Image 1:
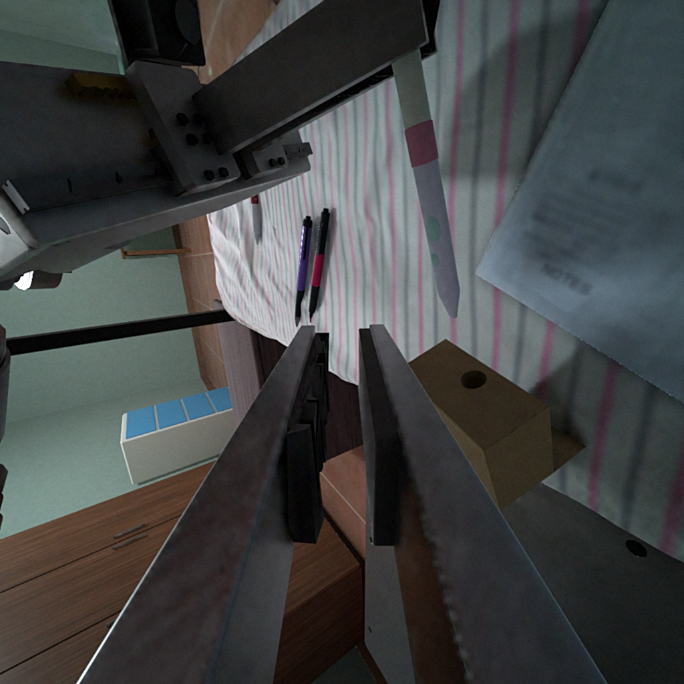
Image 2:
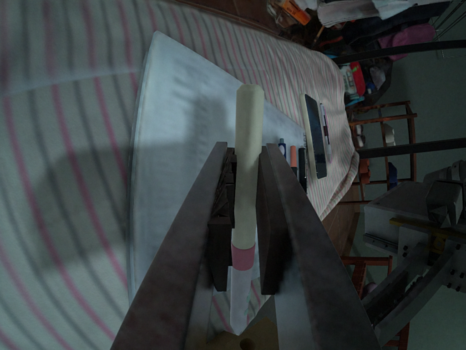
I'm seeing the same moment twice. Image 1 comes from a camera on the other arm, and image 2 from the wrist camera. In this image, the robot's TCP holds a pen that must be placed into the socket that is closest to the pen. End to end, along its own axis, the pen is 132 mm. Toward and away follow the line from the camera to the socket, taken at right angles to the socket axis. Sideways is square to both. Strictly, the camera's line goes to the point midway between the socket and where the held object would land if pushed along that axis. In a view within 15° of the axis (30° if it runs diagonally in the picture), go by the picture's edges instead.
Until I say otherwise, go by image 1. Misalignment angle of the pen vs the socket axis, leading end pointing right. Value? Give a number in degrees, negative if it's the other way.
-4

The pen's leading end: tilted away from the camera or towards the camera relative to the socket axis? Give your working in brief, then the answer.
Leading end at [453, 316]
50 mm back along its center line: [431, 198]
If it were straight, that would be at [424, 206]
The difference has a component of 6.1 px away from the camera
At about 0.82 px/mm, that's 6.1 / 0.82 = 7.4 mm
Its rear end leans asin(7.4 / 50) = 9° that way, so its leading end points towards the camera
=> Towards

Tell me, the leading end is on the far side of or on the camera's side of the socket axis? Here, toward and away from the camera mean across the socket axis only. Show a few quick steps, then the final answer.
Image 1: leading end at [453, 316], socket at [473, 379]
Image 2: leading end at [237, 332], socket at [247, 345]
Let g be the gap along the axis, d the offset away from image 1's camera, and s the offset to the right in image 1
s ≈ -1.3 mm
In image 1 it looks 28.1 mm out along the axis: 0.69 g + 0.73 d = 28.1
In image 2 it looks 4.0 mm out along the axis: 0.45 g - 0.56 d + 0.69 s = 4.0
Solving: g = 27.0 mm, d = 13.0 mm
=> Far side
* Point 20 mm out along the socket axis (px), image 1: [464, 347]
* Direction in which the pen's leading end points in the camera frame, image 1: [0.32, 0.84, 0.44]
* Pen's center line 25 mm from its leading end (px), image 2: [239, 311]
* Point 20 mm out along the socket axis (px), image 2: [254, 333]
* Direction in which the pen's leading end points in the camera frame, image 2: [-0.02, 0.92, 0.40]
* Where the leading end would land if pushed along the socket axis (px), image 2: [229, 348]
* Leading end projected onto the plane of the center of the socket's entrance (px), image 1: [465, 360]
